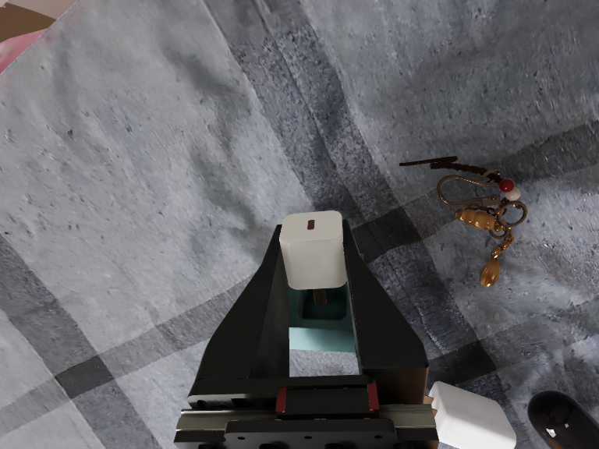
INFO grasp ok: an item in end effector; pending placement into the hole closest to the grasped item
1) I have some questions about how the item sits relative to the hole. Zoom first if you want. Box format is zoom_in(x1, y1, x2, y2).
zoom_in(230, 210, 450, 430)
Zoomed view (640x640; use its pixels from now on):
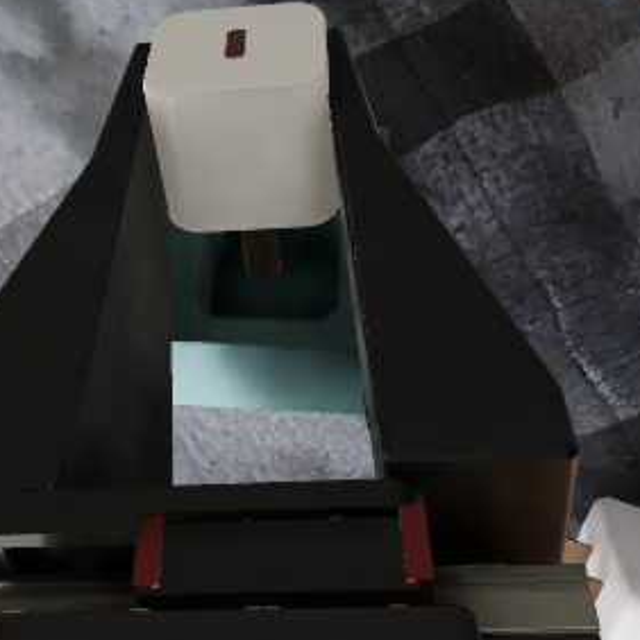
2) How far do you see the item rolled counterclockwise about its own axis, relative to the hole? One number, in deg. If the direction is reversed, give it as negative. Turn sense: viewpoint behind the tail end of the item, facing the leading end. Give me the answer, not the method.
4.5
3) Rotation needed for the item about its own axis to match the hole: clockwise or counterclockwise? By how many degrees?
clockwise, 4.5 deg
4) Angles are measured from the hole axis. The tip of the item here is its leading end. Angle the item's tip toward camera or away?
away
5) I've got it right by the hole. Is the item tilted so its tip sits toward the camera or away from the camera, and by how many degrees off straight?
Tip toward the camera, 14.0°
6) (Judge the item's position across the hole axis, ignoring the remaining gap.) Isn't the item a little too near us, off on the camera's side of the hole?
Yes
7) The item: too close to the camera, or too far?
Too close
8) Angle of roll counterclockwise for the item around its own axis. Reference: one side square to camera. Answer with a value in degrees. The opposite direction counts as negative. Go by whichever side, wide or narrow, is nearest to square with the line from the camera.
-7.1
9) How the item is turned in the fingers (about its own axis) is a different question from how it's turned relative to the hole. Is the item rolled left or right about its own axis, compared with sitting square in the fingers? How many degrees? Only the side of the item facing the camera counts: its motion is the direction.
left, 0.8 deg
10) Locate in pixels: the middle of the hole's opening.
(269, 262)
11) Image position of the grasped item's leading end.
(265, 248)
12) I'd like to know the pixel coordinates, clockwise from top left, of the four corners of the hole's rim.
(207, 209), (341, 211), (338, 321), (192, 315)
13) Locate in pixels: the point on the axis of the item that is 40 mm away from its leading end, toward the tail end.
(239, 68)
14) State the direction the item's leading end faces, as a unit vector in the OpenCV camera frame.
[0.14, 0.85, 0.51]
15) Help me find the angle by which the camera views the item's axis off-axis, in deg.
47.3 deg
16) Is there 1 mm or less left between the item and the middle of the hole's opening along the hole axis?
no
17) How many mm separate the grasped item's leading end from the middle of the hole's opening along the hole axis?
17.4 mm
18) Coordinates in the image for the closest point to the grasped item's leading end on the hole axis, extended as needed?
(260, 212)
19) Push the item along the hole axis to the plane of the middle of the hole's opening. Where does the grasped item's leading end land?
(273, 297)
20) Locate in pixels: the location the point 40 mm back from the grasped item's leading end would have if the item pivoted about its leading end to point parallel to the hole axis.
(240, 108)
